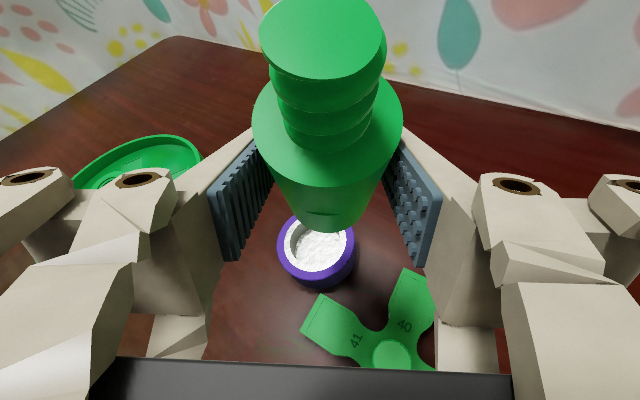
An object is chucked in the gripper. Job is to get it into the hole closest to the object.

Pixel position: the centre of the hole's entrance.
(314, 240)
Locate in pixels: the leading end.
(328, 194)
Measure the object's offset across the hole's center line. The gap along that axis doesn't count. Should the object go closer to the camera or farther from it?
Farther
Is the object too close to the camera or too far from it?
Too close
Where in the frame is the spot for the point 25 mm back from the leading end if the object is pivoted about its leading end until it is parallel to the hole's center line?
(319, 162)
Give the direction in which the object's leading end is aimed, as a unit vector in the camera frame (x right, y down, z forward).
[0.04, 0.30, 0.95]
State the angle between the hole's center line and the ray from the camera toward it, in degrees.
27
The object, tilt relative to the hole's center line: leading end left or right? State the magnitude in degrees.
2° left
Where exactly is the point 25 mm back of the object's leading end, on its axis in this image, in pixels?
(327, 175)
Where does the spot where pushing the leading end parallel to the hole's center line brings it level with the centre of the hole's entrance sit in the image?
(344, 254)
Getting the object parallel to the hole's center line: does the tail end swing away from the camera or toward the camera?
Away
